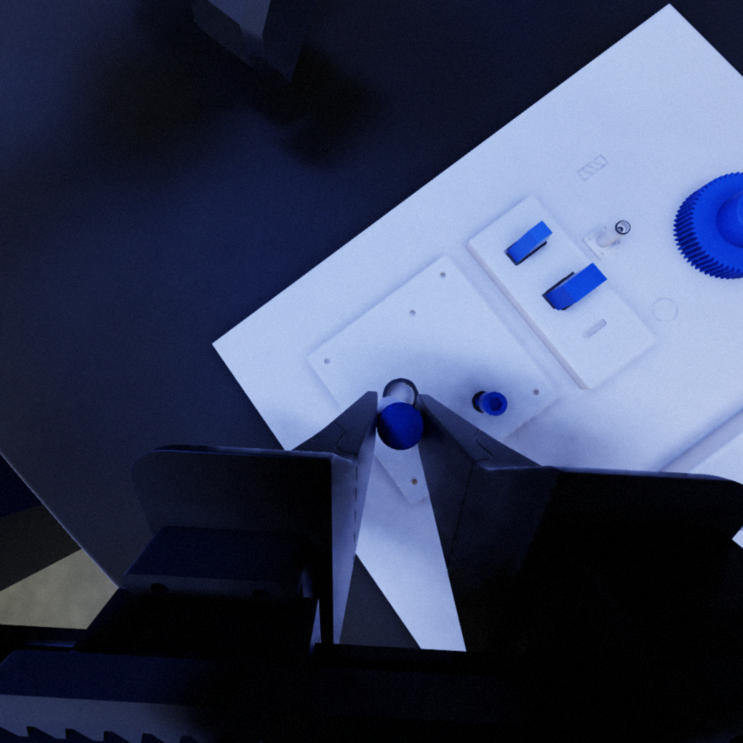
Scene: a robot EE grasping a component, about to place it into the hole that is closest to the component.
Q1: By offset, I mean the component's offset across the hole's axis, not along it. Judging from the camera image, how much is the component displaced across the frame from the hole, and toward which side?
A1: 6.6 mm toward the left
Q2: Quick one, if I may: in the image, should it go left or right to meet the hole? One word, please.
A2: right
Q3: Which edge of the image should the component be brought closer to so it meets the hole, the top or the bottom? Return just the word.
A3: top
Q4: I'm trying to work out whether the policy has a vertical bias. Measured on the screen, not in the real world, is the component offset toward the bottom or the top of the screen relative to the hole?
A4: Bottom
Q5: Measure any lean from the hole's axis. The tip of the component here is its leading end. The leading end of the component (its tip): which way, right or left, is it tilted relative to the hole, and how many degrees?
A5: Left, 3°
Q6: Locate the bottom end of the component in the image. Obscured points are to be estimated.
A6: [390, 411]
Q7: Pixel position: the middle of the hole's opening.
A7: [400, 396]
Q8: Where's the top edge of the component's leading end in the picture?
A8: [390, 395]
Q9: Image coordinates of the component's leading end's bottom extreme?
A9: [390, 427]
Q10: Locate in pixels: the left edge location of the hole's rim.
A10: [386, 396]
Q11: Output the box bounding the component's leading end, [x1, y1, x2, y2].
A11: [374, 396, 406, 427]
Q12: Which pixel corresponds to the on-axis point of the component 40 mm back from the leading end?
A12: [397, 421]
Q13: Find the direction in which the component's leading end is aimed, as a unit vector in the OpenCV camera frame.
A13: [0.00, 0.05, 1.00]
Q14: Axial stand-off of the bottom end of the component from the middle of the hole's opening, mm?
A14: Unclear from nearly end-on: roughly 14 to 32 mm. A look from the side would help.
